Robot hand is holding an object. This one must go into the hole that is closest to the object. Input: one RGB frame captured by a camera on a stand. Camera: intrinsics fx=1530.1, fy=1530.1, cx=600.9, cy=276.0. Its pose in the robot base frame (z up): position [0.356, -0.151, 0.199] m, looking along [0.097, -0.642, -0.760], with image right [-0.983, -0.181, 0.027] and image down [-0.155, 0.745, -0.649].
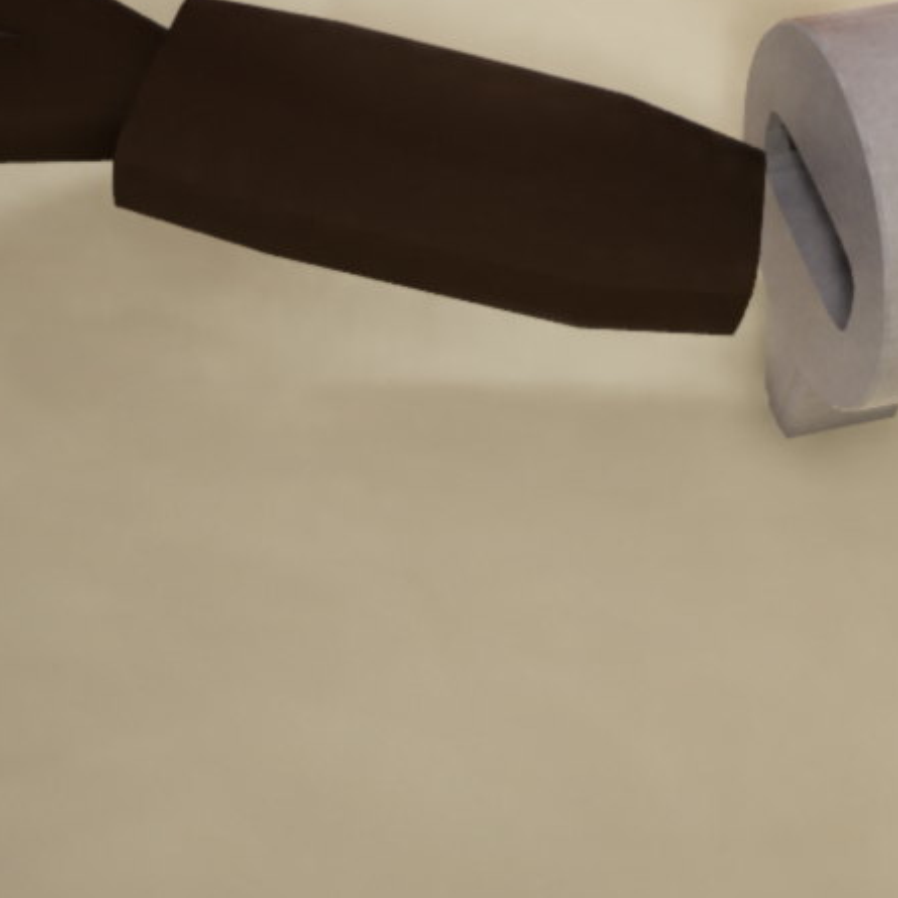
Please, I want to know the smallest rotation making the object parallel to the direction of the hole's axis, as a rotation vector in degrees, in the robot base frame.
[-5, 10, 20]
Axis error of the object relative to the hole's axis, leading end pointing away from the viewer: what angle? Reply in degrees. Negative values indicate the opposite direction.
-4
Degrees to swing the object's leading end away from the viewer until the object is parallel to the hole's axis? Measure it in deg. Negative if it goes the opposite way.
4
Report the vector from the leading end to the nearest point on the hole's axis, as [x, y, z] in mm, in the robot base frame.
[0.7, -1.6, 0.6]
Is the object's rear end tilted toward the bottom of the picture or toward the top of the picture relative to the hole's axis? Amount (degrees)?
22° up
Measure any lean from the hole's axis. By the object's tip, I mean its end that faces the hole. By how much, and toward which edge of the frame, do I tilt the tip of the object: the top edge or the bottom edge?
22° toward the top edge
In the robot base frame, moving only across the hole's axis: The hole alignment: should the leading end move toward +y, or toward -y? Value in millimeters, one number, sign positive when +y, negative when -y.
-2
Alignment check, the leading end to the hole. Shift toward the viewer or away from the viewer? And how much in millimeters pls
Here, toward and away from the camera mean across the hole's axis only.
1 mm away
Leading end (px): (751, 240)
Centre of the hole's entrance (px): (806, 217)
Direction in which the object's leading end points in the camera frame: [0.97, 0.21, 0.10]
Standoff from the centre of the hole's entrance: 8 mm
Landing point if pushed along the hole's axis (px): (810, 230)
